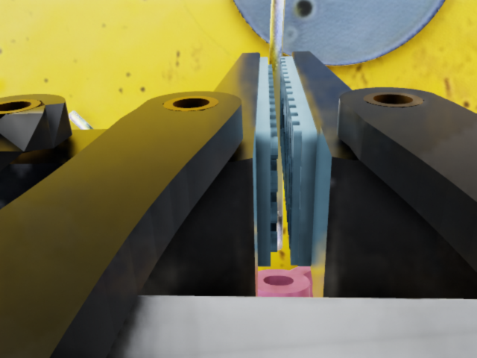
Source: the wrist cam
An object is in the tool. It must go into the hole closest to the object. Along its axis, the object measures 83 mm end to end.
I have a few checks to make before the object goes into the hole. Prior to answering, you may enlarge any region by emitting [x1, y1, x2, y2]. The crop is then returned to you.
[210, 110, 420, 320]
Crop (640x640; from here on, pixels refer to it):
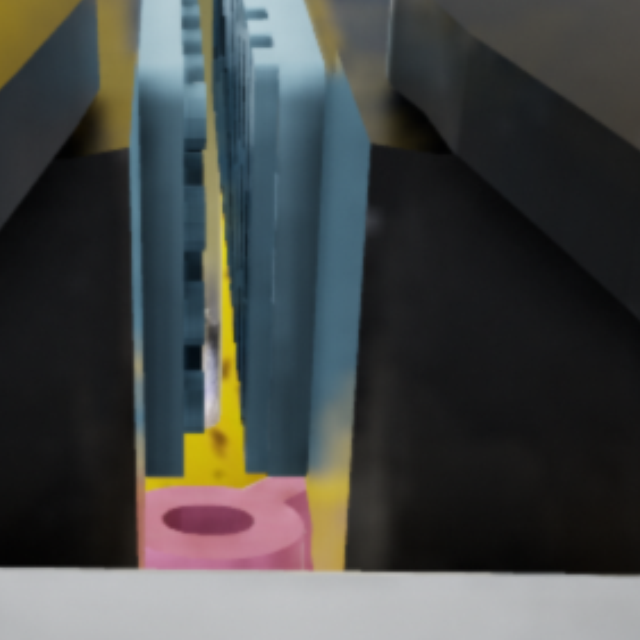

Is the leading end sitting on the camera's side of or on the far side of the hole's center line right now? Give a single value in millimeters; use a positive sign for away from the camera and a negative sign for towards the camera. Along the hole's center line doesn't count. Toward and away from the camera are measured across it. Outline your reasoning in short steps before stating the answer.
Leading end at (203, 421), hole at (208, 519)
Gap along the axis ≈ 9.0 mm
Pushed straight in, it lands at (201, 504)
Its miss has a component of 14.4 px away from the camera
Scale that way ≈ 3.78 px/mm
Offset = 14.4 / 3.78 = 3.8 mm
Final answer: 3.8

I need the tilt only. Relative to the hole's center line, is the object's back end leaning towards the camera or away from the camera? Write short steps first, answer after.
If it were straight, the object would be seen about 72° from end-on
It's seen about 56° from end-on
Its back end leans 72 - 56 = 16° towards the camera, so its leading end points away from the camera
Final answer: Towards
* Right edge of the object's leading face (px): (220, 421)
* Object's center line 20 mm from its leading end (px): (207, 244)
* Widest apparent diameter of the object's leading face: 33 px
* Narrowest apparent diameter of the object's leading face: 19 px
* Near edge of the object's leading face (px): (203, 430)
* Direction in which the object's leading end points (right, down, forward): [0.02, 0.91, 0.42]
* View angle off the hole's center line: 68°
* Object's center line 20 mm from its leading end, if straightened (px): (208, 227)
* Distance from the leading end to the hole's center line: 3.9 mm
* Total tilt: 16°
